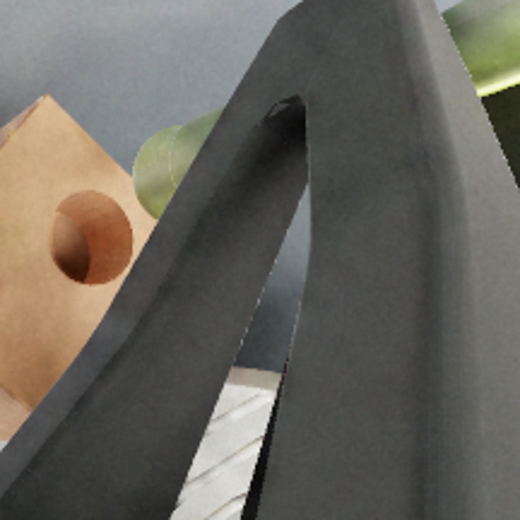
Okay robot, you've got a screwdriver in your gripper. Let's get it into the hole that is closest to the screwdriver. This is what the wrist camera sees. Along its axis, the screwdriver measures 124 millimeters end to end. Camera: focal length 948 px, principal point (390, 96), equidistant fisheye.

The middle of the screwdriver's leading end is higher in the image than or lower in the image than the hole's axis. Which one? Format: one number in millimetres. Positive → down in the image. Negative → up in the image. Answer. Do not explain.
-2.3
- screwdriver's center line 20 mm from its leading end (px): (275, 133)
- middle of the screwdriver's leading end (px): (168, 181)

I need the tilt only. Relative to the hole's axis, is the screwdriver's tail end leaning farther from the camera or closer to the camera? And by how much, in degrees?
1 degree farther
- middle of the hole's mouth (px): (90, 237)
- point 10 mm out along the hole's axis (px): (128, 221)

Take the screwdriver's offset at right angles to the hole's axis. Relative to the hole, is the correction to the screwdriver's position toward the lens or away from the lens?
Toward the lens

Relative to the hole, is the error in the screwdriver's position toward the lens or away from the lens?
Away from the lens
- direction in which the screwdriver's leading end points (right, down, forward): [-0.69, 0.29, 0.66]
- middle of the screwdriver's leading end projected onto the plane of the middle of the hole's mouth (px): (109, 208)
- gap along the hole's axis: 15.0 mm
